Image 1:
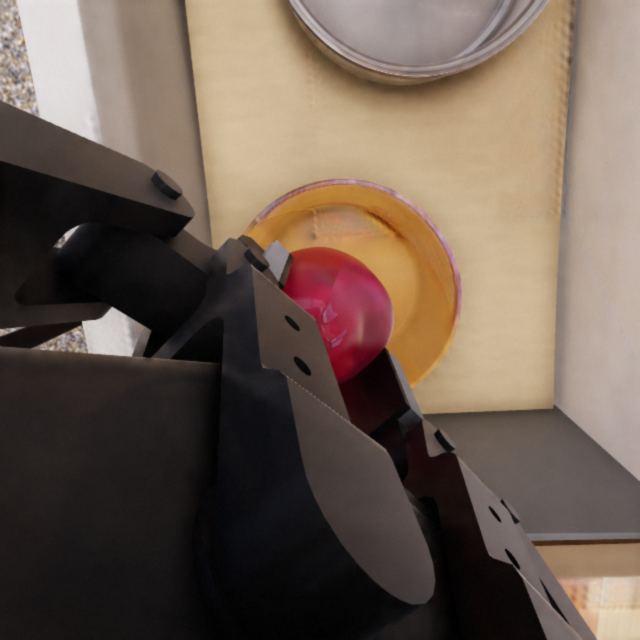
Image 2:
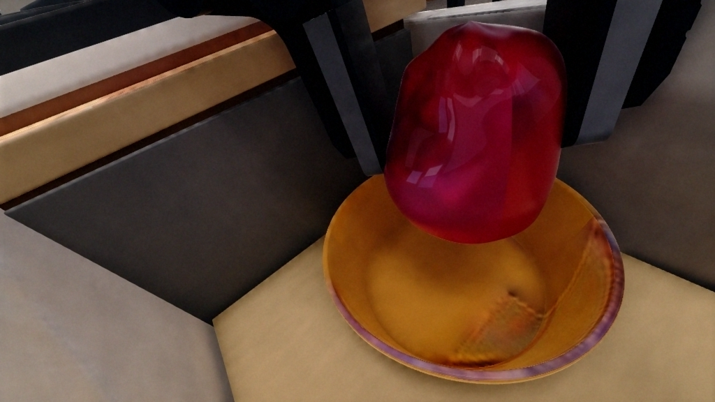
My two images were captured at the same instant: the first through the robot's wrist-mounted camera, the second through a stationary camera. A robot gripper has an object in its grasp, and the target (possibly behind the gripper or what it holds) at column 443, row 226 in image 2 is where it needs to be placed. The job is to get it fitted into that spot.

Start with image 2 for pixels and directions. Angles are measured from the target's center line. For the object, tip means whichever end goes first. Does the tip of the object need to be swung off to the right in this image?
Yes.

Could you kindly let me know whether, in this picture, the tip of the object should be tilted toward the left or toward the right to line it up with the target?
The tip should be tilted toward the right.

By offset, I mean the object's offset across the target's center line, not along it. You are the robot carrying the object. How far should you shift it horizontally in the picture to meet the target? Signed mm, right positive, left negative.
-4.7 mm

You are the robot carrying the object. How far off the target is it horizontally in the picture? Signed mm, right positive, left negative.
+4.7 mm

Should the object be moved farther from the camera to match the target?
No

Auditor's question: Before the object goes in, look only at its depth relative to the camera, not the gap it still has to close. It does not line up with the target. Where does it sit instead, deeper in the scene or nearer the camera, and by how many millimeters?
Deeper in the scene, 6.5 mm

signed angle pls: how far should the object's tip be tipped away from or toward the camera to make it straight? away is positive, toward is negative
+4°

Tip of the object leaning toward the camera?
Yes

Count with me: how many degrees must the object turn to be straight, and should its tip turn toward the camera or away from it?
4 degrees, away from the camera.
